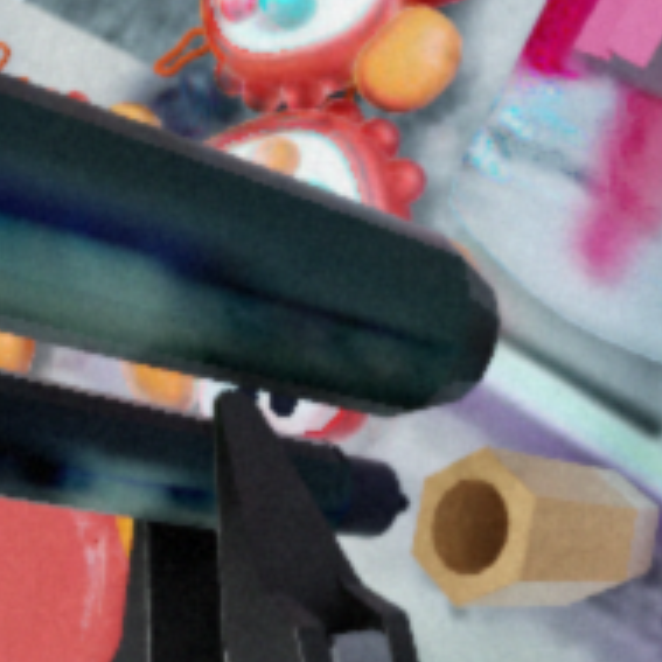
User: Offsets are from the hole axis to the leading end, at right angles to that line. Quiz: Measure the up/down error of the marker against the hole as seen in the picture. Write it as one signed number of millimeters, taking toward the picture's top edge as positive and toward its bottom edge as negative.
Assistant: +3 mm
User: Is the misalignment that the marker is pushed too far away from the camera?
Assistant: No
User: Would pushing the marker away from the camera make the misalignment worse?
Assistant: No
